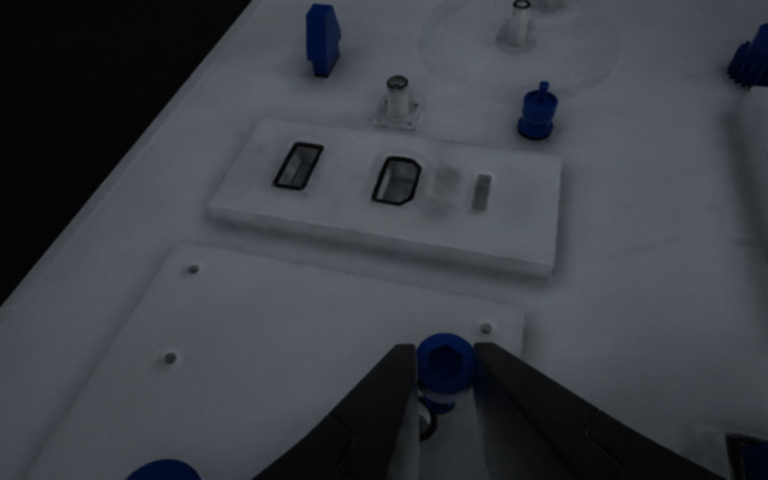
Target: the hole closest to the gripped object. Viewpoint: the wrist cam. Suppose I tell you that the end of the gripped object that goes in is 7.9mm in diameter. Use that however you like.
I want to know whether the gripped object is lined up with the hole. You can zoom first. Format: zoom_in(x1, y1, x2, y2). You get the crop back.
zoom_in(380, 300, 540, 460)
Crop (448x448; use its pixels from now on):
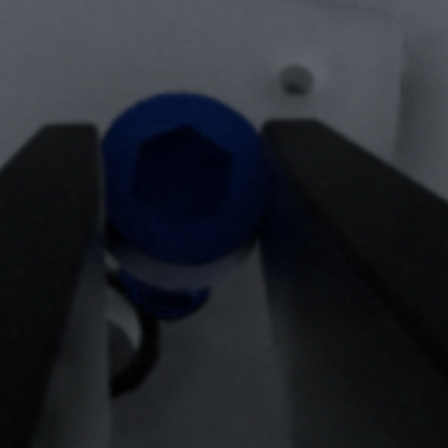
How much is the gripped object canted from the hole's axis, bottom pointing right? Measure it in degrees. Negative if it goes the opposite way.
-1
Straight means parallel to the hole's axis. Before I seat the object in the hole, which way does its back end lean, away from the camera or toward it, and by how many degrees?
Toward the camera, by 8 degrees.
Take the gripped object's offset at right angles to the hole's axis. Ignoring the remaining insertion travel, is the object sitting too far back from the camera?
Yes.
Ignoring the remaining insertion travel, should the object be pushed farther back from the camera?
No.
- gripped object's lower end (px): (165, 275)
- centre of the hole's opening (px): (87, 330)
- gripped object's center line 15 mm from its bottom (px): (174, 226)
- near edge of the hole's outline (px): (84, 383)
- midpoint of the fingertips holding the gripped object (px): (166, 191)
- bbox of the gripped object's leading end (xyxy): [119, 229, 212, 322]
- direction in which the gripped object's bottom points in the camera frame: [0.05, 0.51, 0.86]
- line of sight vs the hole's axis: 20 deg
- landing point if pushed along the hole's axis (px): (162, 305)
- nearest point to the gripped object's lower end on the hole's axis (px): (87, 300)
